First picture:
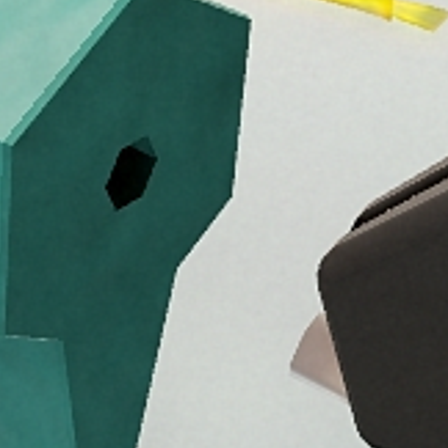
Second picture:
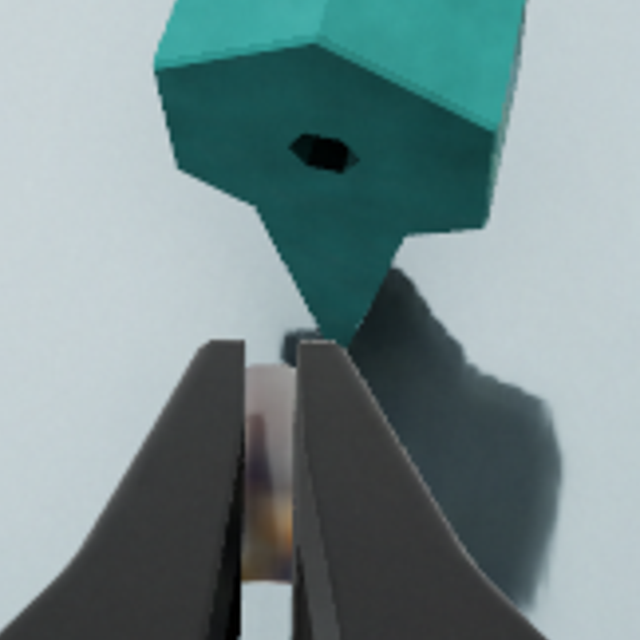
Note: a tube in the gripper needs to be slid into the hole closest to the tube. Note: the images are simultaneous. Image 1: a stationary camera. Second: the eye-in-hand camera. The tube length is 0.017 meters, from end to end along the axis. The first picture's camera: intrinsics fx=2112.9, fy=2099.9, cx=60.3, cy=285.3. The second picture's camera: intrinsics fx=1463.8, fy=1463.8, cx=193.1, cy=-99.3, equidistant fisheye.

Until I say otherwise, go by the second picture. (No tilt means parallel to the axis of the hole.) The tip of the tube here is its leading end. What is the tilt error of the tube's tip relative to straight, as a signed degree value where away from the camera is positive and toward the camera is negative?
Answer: -9°

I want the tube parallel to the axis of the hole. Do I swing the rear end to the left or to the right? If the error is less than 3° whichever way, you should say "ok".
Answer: Left

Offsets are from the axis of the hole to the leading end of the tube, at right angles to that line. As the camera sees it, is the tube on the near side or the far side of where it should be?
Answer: the far side
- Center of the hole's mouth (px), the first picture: [131, 173]
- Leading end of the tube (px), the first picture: [304, 343]
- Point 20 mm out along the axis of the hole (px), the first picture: [363, 281]
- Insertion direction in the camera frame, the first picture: [-0.76, -0.39, 0.52]
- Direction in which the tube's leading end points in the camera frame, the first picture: [-0.86, -0.44, 0.25]
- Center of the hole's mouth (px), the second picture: [323, 153]
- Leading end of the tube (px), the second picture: [271, 370]
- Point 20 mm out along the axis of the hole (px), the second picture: [256, 381]
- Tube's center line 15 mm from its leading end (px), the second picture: [265, 559]
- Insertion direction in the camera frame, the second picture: [0.29, -0.74, 0.60]
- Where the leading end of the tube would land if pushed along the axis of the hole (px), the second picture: [322, 194]
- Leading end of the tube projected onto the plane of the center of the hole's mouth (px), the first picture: [122, 254]
